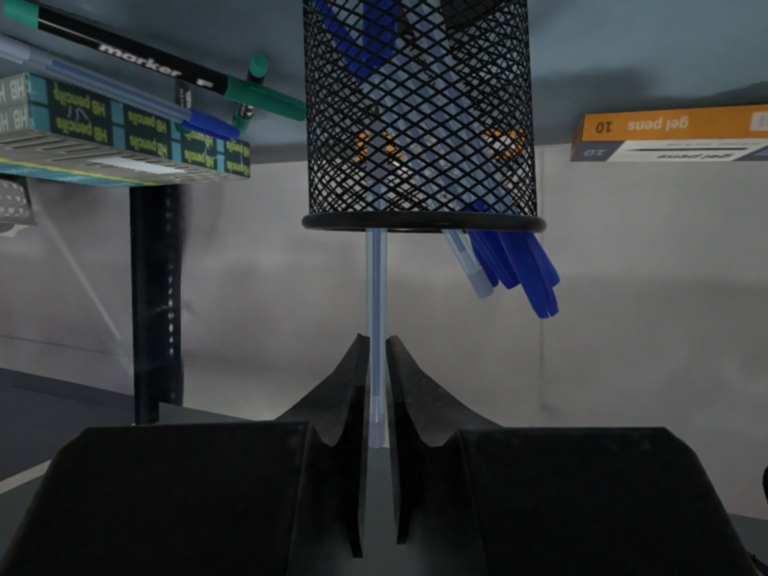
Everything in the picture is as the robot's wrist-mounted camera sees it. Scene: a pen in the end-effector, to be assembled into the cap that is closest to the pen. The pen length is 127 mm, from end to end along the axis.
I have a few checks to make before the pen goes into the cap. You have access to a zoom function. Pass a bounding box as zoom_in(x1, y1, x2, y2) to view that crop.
zoom_in(280, 0, 490, 210)
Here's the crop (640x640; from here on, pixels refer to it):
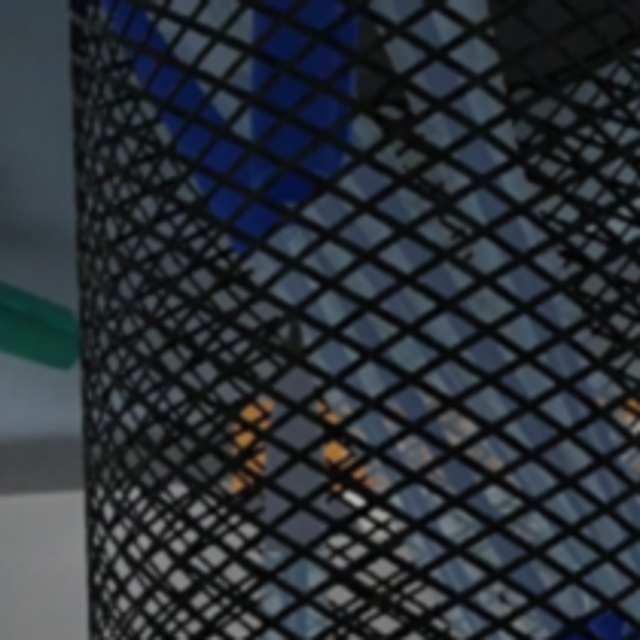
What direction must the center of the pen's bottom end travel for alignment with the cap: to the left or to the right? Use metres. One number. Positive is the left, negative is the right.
0.000
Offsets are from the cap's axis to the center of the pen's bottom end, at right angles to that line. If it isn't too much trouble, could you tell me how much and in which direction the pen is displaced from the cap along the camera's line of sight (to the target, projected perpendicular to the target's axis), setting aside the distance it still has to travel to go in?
4 mm toward the camera
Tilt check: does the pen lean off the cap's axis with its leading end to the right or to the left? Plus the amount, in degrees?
Left, 1°
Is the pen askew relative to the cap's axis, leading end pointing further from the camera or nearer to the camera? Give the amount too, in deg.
Nearer, 7°
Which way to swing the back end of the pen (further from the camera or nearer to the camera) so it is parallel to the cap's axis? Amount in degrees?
Nearer, 7°
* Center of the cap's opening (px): (294, 187)
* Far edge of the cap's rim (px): (293, 202)
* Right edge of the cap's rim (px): (329, 188)
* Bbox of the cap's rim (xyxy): [259, 172, 328, 202]
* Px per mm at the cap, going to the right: 9.3
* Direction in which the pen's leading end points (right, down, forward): [0.01, -0.97, -0.25]
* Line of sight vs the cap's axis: 68°
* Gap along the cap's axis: 0.014 m
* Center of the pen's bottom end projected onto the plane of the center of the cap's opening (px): (297, 171)
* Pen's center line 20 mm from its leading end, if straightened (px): (292, 503)
